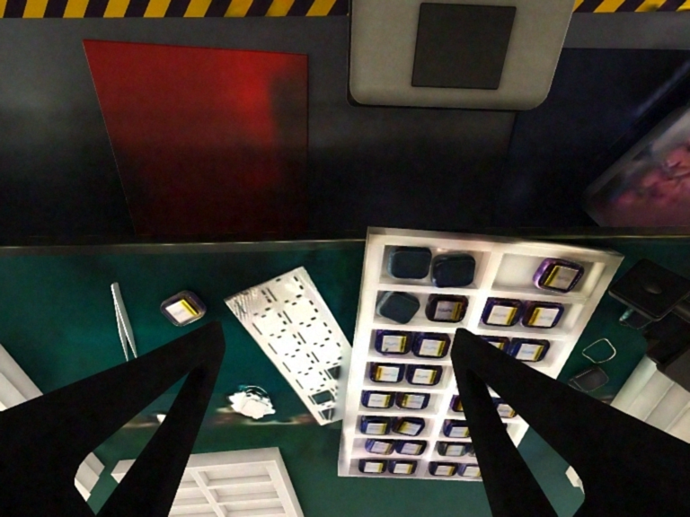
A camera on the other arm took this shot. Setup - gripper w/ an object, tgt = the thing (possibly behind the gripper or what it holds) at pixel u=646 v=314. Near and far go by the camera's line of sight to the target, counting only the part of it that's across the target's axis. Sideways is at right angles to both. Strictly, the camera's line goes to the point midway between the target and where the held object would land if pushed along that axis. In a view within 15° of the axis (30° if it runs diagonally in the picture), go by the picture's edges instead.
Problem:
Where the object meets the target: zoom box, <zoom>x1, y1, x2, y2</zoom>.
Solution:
<zoom>560, 250, 690, 380</zoom>
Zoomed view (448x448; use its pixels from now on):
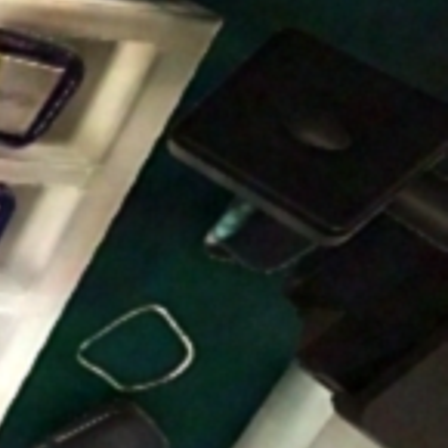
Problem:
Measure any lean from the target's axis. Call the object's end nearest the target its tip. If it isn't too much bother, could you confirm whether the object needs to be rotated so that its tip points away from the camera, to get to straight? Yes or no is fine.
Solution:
No
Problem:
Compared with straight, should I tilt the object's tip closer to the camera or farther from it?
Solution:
Closer to the camera.
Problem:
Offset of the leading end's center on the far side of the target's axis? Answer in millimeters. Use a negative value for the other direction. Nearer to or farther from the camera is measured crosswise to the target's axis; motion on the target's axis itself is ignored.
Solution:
-6.5
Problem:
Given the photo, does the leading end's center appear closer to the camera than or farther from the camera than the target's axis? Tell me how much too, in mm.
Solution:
Closer, 6.5 mm
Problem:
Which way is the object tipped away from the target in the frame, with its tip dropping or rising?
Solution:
dropping
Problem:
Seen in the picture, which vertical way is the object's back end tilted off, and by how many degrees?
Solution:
Up, 7°
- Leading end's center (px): (362, 269)
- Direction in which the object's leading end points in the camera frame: [0.03, -0.29, 0.96]
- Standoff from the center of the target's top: 29.2 mm
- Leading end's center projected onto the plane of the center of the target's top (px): (285, 216)
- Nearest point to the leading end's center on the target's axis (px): (378, 274)
